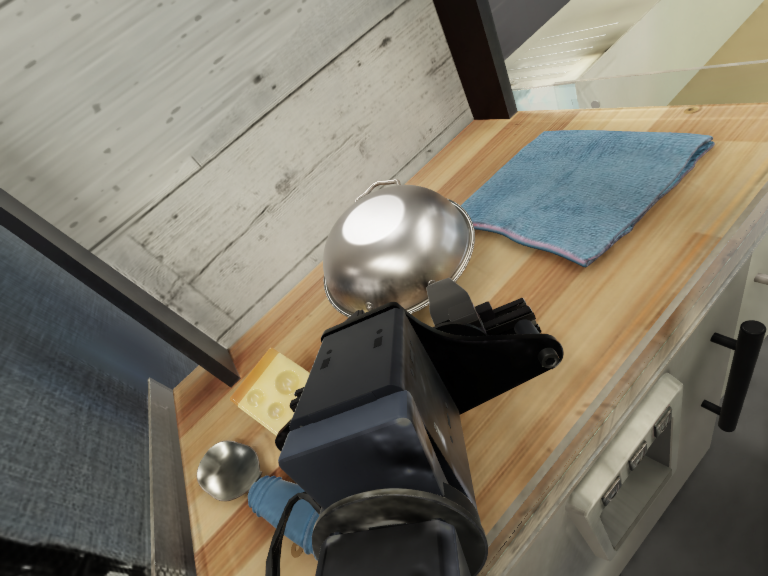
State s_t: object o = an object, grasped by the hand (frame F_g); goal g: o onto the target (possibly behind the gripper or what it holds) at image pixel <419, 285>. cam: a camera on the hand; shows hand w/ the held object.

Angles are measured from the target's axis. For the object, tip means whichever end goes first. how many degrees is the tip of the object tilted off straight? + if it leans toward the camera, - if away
-7°

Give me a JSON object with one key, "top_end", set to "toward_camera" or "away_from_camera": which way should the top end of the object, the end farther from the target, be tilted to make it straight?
{"top_end": "away_from_camera"}

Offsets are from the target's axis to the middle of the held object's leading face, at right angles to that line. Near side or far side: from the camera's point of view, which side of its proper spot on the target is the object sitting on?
Near side

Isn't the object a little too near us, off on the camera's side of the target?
Yes

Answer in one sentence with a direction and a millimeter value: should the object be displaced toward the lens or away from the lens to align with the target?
It should be displaced 2.3 mm away from the lens.
